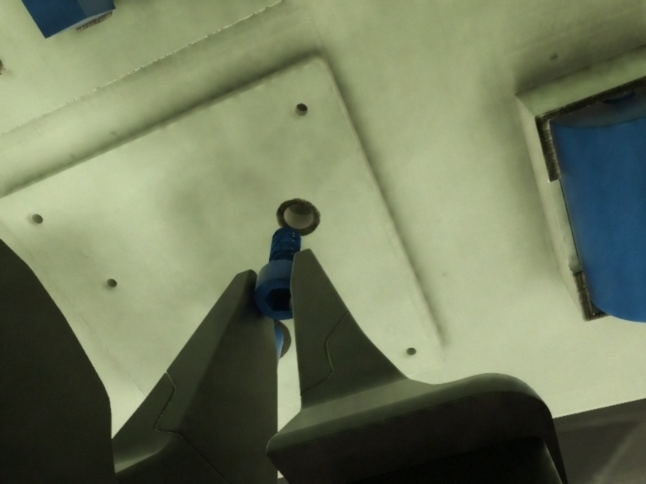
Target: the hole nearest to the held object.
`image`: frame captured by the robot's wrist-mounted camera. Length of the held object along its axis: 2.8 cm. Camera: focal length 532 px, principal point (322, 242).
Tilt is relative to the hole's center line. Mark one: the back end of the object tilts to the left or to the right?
right
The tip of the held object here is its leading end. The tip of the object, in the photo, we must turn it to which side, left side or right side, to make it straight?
right
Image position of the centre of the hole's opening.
(298, 217)
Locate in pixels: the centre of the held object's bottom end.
(286, 238)
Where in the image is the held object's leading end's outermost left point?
(272, 235)
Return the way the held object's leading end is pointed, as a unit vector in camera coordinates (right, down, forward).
[-0.01, -0.51, 0.86]
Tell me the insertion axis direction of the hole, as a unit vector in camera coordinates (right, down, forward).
[0.07, -0.51, 0.86]
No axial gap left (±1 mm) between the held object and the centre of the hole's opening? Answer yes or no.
no
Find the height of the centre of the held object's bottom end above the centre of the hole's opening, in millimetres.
13.0 mm
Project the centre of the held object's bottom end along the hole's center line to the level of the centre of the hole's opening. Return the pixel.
(292, 216)
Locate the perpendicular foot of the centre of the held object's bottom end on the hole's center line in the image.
(293, 239)
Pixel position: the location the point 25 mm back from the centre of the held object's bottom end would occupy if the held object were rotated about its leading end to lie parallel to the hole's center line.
(273, 292)
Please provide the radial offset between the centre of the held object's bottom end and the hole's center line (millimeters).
1.8 mm
